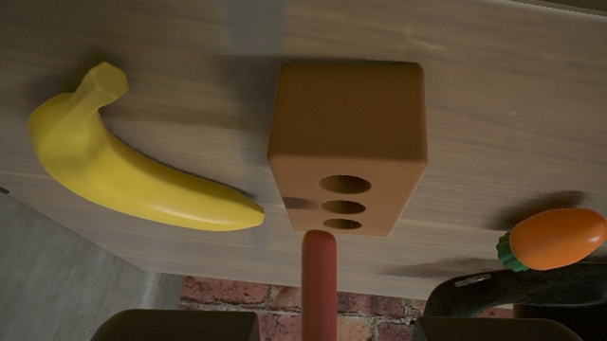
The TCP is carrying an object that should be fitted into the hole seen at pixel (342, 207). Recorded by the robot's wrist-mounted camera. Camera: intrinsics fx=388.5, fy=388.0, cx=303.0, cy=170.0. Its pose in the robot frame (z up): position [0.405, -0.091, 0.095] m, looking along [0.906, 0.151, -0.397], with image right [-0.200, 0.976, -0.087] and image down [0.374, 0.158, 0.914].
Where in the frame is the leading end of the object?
(319, 231)
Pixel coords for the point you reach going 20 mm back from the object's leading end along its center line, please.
(315, 278)
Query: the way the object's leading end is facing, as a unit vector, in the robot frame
[0.03, 0.02, -1.00]
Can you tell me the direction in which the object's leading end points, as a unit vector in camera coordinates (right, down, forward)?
[0.10, -0.90, 0.43]
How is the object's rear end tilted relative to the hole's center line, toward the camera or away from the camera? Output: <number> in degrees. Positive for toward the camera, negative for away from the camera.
2
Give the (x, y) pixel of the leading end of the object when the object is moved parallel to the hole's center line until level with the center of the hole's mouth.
(321, 204)
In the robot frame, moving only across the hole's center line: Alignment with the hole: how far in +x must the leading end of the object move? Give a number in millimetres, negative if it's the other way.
-0.9
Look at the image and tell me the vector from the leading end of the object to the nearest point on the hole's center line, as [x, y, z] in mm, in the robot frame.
[-0.9, 9.8, 0.0]
